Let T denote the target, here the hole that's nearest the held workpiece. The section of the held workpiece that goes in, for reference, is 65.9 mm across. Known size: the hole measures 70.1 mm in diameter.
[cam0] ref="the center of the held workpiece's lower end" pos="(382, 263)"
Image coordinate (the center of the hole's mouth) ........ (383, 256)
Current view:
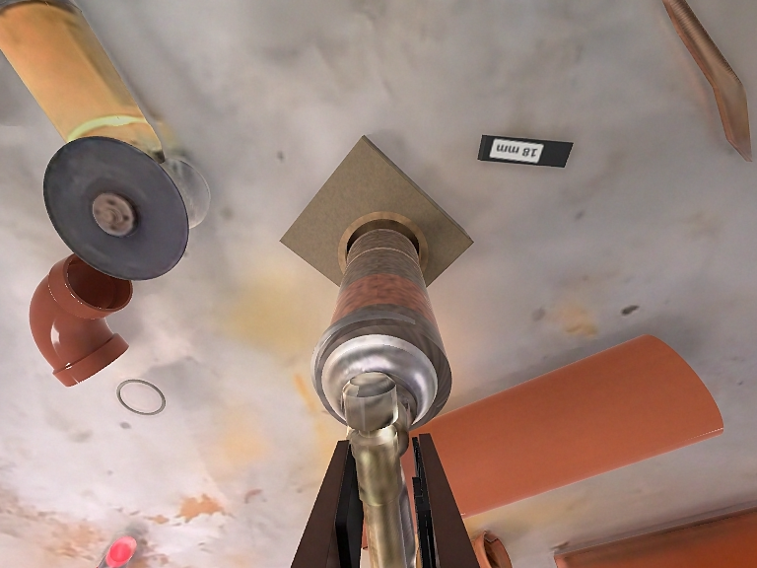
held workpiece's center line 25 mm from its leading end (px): (382, 273)
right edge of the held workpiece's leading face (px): (418, 263)
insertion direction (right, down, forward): [0.01, -0.42, 0.91]
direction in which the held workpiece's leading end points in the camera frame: [0.01, -0.39, 0.92]
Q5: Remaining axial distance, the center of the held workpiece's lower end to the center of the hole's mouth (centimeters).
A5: Unclear from this far: probably 0.00 to 2.50 cm. A closer look would help.
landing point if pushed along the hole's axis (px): (382, 262)
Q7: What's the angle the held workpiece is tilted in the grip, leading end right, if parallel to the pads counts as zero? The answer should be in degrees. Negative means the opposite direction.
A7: 0.6
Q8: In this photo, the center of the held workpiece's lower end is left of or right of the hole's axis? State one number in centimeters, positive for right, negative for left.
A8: -0.04
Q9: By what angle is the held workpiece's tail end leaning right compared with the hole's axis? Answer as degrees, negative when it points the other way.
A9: 0.2
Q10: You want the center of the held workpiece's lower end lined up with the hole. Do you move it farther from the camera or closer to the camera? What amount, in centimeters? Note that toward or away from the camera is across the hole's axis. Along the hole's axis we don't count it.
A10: 0.61 cm closer
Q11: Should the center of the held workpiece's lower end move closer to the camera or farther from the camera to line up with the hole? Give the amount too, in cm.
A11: 0.61 cm closer
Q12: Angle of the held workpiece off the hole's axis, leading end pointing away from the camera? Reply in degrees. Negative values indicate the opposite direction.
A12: 2.0
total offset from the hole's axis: 0.62 cm
